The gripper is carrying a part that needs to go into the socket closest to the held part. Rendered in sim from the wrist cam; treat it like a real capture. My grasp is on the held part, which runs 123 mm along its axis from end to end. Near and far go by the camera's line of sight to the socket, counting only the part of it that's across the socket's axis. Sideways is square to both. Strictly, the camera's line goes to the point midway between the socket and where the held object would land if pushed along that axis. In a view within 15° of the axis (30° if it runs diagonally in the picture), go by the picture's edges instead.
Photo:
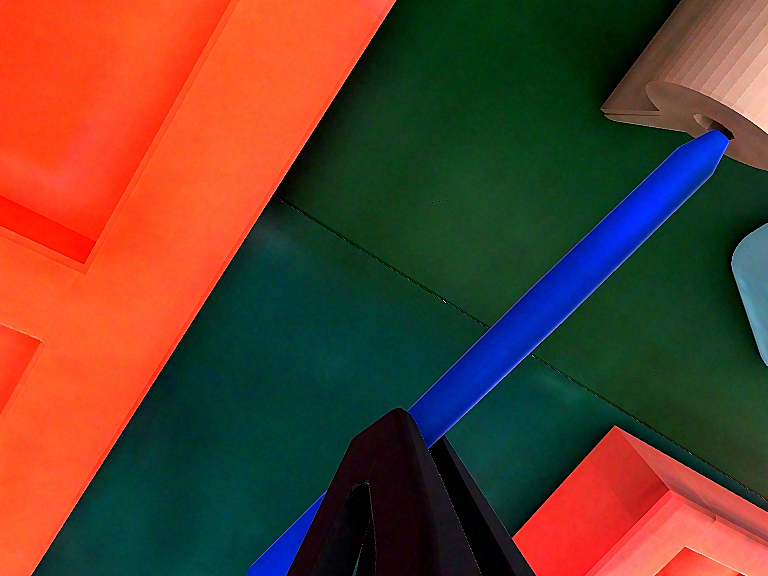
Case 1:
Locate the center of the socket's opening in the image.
(713, 127)
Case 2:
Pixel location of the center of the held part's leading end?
(720, 135)
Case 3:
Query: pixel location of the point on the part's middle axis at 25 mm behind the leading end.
(598, 254)
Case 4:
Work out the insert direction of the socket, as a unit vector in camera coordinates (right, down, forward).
[0.55, -0.79, -0.26]
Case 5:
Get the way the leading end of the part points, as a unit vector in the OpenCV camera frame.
[0.64, -0.71, -0.28]
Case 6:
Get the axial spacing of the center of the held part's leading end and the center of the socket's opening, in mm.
2.9
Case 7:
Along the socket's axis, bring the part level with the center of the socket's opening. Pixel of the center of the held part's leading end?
(734, 119)
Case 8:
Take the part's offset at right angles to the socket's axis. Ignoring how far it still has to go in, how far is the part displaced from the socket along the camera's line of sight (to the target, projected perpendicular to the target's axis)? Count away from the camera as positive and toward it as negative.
-9.2 mm
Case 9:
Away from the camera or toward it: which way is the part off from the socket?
toward
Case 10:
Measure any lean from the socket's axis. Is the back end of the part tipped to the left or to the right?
left
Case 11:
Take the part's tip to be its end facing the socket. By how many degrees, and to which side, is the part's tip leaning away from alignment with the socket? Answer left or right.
7 degrees, right
